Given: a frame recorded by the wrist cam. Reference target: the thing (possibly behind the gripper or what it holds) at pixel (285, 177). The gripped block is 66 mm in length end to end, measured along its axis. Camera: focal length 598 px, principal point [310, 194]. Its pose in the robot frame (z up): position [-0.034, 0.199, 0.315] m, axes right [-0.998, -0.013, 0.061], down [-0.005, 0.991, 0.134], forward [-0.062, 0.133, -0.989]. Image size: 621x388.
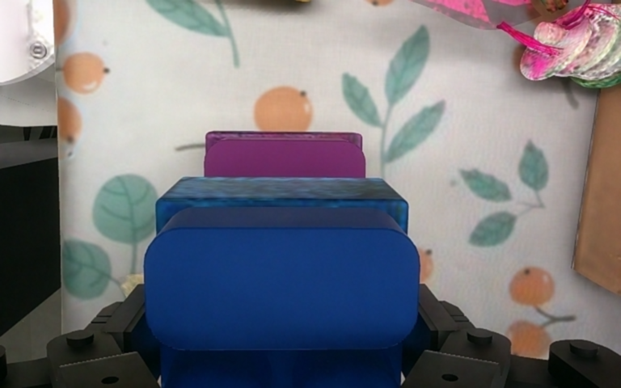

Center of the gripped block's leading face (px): [282, 276]
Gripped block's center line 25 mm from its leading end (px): [282, 305]
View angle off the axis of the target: 6°
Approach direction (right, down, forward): [-0.06, -0.13, 0.99]
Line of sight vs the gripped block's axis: 18°
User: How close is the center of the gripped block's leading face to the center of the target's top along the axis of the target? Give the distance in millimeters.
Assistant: Hard to tell from nearly end-on: about 25 to 47 mm. A side view would help.
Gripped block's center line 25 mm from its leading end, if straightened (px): [283, 301]
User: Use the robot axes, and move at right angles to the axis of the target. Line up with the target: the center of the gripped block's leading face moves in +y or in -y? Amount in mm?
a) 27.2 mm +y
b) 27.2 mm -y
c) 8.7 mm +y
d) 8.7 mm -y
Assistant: b
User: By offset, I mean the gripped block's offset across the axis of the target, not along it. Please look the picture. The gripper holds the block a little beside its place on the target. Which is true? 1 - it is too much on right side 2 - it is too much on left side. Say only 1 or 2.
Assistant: 2
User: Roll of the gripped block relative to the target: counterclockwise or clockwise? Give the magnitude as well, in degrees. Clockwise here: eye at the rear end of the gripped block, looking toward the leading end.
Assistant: 0°
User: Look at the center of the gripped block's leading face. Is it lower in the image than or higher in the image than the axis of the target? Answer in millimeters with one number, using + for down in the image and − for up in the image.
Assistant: 27.2
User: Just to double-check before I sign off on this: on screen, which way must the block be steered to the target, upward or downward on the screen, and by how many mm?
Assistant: Upward, 27.2 mm
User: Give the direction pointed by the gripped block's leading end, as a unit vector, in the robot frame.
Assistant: [-0.01, -0.04, -1.00]
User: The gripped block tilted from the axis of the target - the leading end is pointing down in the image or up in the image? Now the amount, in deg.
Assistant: 3° up
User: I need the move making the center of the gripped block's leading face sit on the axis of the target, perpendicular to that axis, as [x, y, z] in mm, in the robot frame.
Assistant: [-1.4, -27.2, 0.0]
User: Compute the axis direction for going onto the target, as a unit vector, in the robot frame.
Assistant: [0.00, 0.00, -1.00]
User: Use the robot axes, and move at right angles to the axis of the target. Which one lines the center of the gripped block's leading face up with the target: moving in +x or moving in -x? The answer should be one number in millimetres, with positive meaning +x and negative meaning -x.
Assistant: -1.4
